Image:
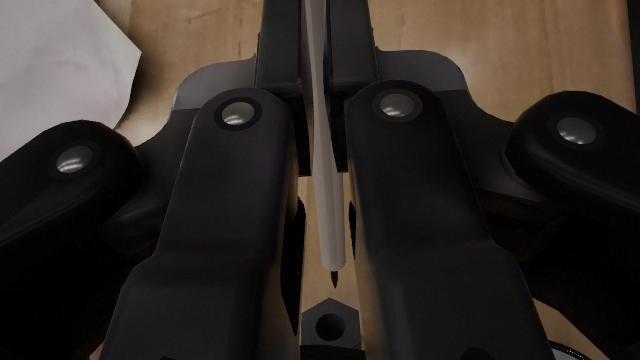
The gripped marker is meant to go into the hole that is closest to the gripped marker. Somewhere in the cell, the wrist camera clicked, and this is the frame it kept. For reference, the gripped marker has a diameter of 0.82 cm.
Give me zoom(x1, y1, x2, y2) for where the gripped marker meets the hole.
zoom(270, 200, 430, 360)
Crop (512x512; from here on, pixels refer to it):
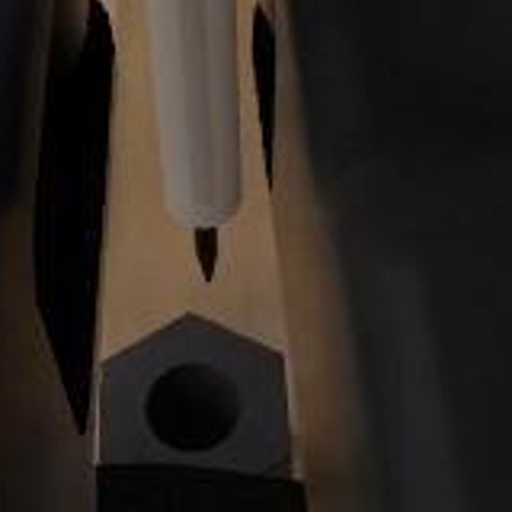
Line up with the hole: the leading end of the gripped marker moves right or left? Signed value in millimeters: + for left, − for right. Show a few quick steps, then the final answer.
Leading end at (208, 280), hole at (192, 406)
Gap along the axis ≈ 32.7 mm
Pushed straight in, it lands at (222, 418)
Its miss has a component of 28.3 px right
Scale that way ≈ 7.63 px/mm
Offset = 28.3 / 7.63 = 3.7 mm
Final answer: 3.7
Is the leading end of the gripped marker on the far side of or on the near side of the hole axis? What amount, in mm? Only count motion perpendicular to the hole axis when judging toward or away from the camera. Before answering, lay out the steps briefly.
Leading end at (208, 280), hole at (192, 406)
Gap along the axis ≈ 32.7 mm
Pushed straight in, it lands at (222, 418)
Its miss has a component of 15.5 px to the near side
Scale that way ≈ 7.19 px/mm
Offset = 15.5 / 7.19 = 2.2 mm
Final answer: 2.2 mm to the near side
